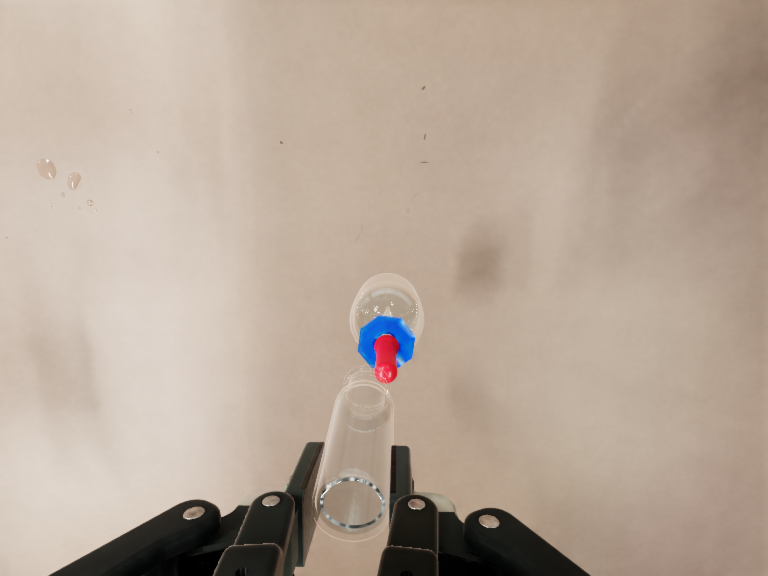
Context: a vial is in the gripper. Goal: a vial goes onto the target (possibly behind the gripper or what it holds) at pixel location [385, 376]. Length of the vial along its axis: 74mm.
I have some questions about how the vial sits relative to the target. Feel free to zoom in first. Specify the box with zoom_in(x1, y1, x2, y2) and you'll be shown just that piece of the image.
zoom_in(320, 330, 420, 430)
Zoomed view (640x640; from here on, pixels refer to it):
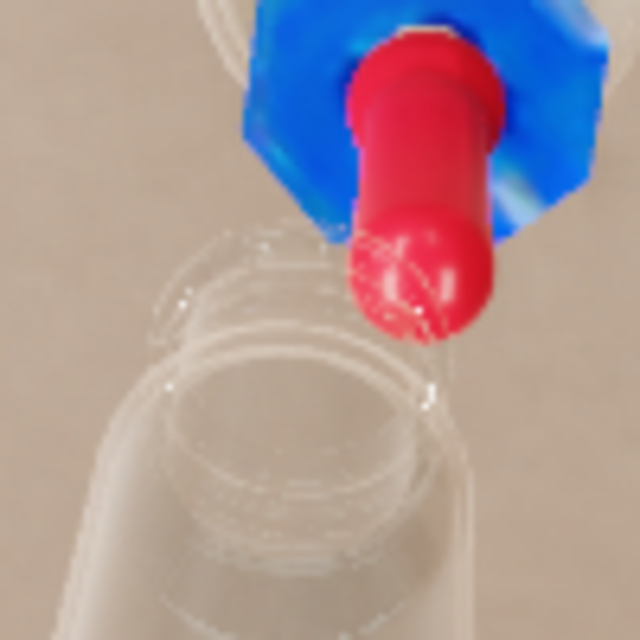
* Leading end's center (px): [301, 347]
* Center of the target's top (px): [421, 296]
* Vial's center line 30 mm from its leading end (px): [270, 598]
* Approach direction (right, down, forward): [0.02, -0.23, 0.97]
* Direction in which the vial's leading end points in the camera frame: [0.03, -0.32, 0.95]
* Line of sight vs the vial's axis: 33 degrees
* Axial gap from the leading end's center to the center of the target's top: 16.0 mm
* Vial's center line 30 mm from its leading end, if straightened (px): [274, 560]
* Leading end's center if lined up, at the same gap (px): [418, 388]
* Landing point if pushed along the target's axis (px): [313, 257]

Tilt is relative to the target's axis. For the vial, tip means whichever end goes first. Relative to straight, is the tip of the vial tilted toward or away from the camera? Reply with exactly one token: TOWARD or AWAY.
TOWARD

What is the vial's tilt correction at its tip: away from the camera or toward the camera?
The tip needs 6° away from the camera.

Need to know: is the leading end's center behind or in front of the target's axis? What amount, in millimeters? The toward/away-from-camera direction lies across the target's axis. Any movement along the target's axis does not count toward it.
In front, 2.7 mm

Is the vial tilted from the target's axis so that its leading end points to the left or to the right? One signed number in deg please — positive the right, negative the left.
0

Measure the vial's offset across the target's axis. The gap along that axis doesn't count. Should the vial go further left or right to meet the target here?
right

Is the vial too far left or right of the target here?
left
